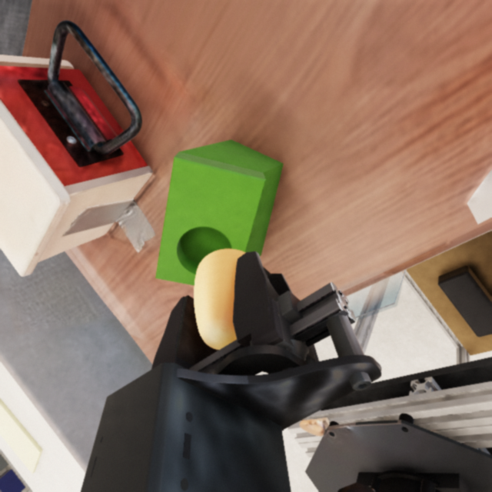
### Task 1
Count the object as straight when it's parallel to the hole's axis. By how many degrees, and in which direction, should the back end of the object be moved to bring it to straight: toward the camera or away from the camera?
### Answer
4°, toward the camera

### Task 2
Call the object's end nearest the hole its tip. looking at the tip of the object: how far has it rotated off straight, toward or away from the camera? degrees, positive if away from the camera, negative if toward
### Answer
-4°

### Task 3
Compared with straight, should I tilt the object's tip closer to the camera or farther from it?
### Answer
Farther from the camera.

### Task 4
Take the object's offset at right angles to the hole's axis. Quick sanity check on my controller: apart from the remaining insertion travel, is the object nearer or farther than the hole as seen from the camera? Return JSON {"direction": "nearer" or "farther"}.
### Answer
{"direction": "nearer"}

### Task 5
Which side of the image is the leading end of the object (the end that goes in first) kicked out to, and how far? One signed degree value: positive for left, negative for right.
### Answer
-5°

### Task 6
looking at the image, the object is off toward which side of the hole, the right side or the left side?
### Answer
the right side
